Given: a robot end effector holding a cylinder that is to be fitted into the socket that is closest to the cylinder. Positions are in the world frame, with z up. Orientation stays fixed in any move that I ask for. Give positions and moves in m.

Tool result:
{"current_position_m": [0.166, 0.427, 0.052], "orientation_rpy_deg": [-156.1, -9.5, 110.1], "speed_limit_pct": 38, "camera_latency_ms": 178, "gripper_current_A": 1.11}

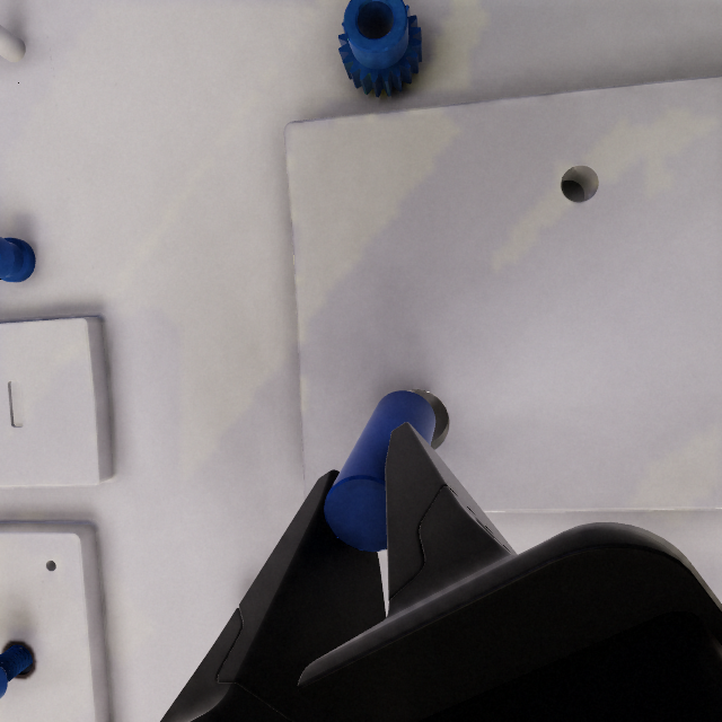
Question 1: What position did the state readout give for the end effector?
[0.166, 0.427, 0.052]
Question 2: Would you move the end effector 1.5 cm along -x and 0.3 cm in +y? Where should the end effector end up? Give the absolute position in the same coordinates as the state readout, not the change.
[0.151, 0.430, 0.052]
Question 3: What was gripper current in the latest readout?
1.11 A
